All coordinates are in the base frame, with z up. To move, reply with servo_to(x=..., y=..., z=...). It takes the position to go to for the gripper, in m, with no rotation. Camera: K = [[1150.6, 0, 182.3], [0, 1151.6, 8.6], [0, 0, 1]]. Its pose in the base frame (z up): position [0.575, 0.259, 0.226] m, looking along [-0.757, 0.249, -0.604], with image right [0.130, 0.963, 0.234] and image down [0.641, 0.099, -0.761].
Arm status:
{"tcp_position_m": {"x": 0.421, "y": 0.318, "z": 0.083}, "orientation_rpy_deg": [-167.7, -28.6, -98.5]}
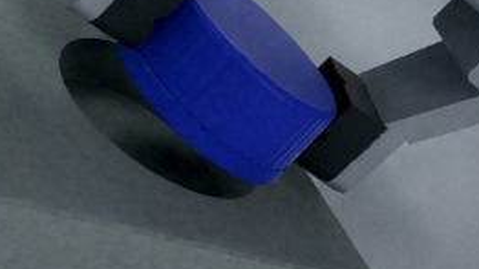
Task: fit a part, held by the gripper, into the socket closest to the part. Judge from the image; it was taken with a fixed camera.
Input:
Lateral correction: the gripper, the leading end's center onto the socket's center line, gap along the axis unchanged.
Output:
servo_to(x=0.419, y=0.315, z=0.084)
